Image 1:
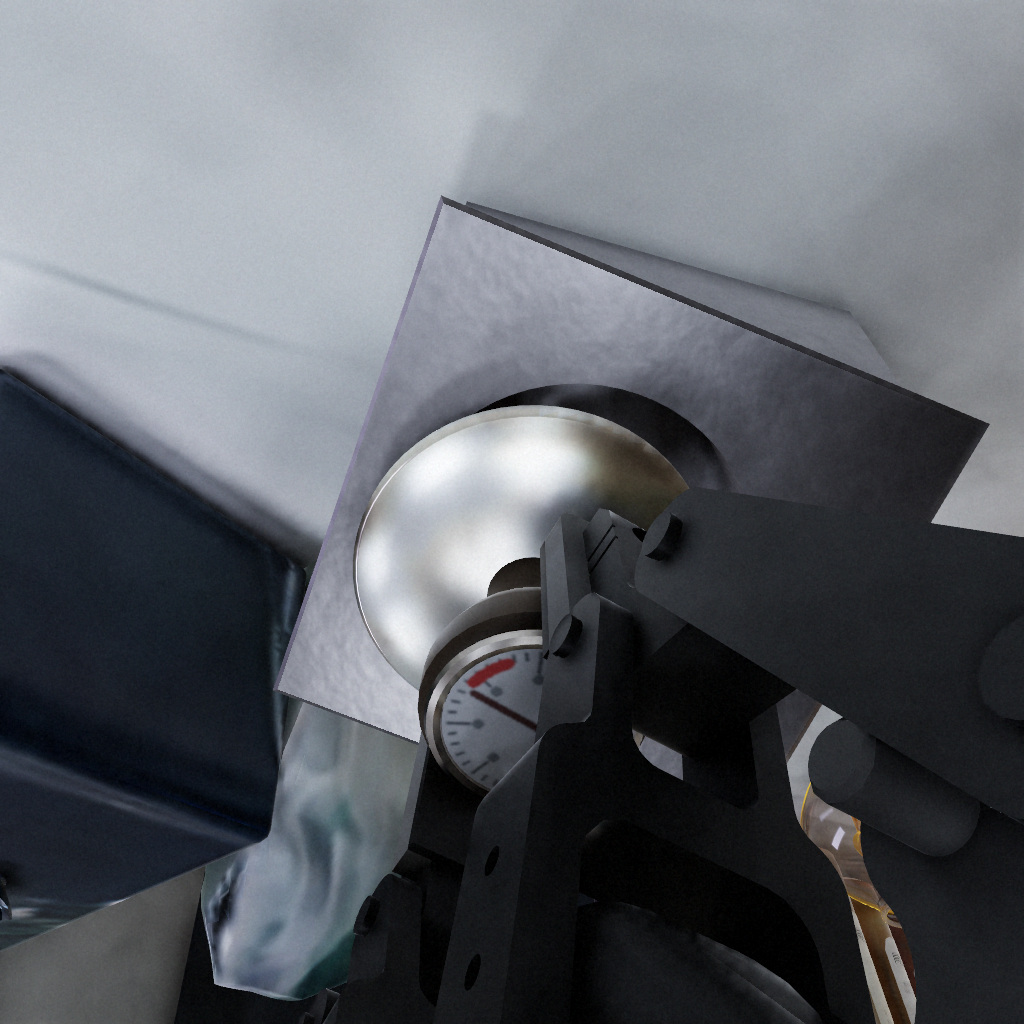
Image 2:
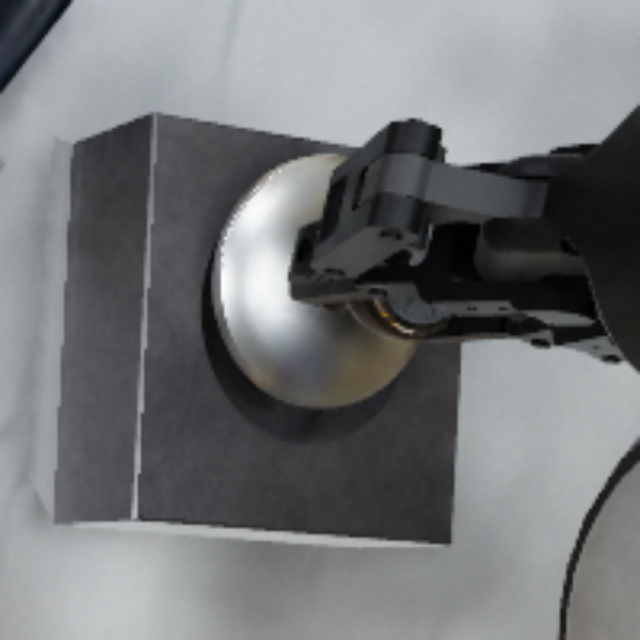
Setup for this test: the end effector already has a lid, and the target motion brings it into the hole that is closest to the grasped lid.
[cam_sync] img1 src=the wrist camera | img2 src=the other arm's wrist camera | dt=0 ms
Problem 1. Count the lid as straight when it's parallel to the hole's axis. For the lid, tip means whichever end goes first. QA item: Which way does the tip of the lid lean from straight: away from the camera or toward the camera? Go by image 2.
The tip leans 6° away from the camera.

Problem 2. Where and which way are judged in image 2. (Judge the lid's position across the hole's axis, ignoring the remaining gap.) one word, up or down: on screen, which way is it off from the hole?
up

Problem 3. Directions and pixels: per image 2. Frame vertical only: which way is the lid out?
Toward the top

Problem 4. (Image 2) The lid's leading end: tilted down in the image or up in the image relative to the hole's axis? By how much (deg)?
up, 3°

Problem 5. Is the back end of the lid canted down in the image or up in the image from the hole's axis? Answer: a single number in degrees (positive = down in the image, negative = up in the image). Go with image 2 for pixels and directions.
3

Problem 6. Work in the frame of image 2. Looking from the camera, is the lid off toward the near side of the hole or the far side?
Near side
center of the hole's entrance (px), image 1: (573, 561)
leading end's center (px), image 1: (532, 576)
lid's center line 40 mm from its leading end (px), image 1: (533, 696)
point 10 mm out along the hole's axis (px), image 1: (573, 579)
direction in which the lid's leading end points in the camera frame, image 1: [0.02, -0.40, 0.91]
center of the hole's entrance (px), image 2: (308, 315)
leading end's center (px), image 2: (322, 282)
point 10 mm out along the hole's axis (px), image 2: (330, 311)
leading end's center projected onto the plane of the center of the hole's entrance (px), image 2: (301, 287)
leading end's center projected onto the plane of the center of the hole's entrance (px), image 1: (533, 560)
